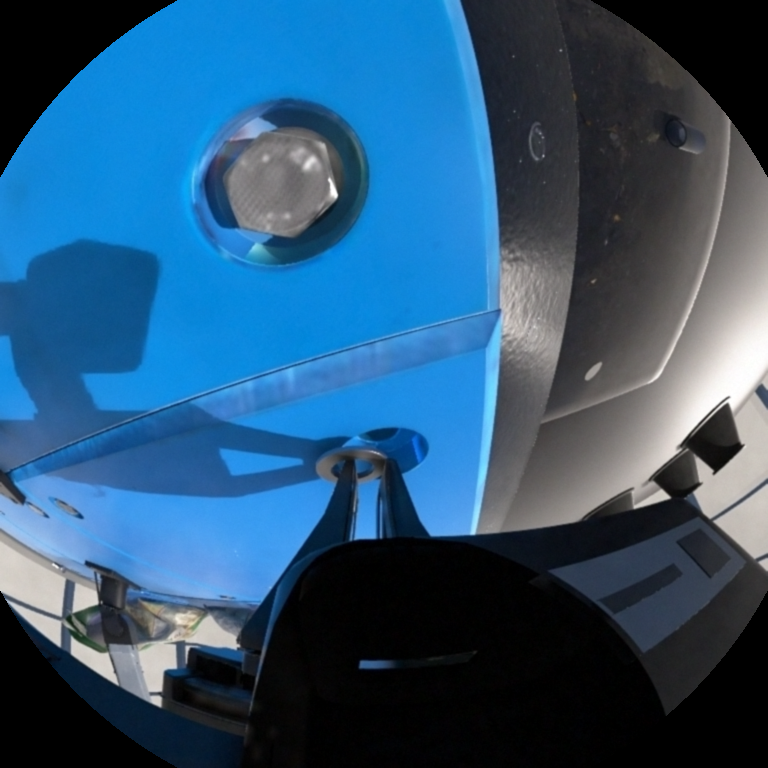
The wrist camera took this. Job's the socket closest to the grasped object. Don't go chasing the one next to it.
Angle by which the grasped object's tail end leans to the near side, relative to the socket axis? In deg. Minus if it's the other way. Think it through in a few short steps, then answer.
Leading end at [352, 464]
10 mm back along its center line: [354, 485]
If it were straight, that would be at [354, 485]
The difference has a component of 0.7 px to the far side
At about 1.17 px/mm, that's 0.7 / 1.17 = 0.6 mm
Its tail end leans asin(0.6 / 10) = 3° that way, so its leading end points to the near side
Answer: -3
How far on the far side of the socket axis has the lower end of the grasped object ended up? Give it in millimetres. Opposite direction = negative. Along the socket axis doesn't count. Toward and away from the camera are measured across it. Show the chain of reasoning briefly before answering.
Leading end at [352, 464], socket at [383, 456]
Gap along the axis ≈ 3.7 mm
Pushed straight in, it lands at [351, 456]
Its miss has a component of 4.8 px to the near side
Scale that way ≈ 1.26 px/mm
Offset = 4.8 / 1.26 = 3.8 mm
Answer: -3.8
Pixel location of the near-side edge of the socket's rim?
[381, 428]
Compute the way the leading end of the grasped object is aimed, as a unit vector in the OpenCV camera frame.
[-0.14, -0.72, 0.68]
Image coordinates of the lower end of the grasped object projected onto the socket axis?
[384, 464]
